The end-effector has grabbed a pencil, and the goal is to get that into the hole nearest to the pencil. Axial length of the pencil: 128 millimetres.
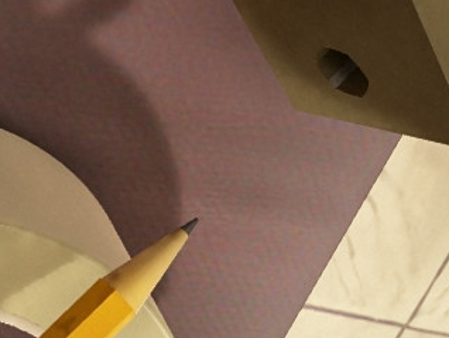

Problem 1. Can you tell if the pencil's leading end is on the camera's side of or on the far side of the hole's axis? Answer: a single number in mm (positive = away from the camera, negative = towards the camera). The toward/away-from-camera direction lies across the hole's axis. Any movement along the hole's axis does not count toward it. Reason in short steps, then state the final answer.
Leading end at (197, 218), hole at (341, 72)
Gap along the axis ≈ 34.8 mm
Pushed straight in, it lands at (350, 62)
Its miss has a component of 13.2 px towards the camera
Scale that way ≈ 3.24 px/mm
Offset = 13.2 / 3.24 = 4.1 mm
Final answer: -4.1
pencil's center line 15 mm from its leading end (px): (127, 287)
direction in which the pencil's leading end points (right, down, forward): [0.72, -0.68, 0.11]
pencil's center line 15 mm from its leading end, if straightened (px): (128, 289)
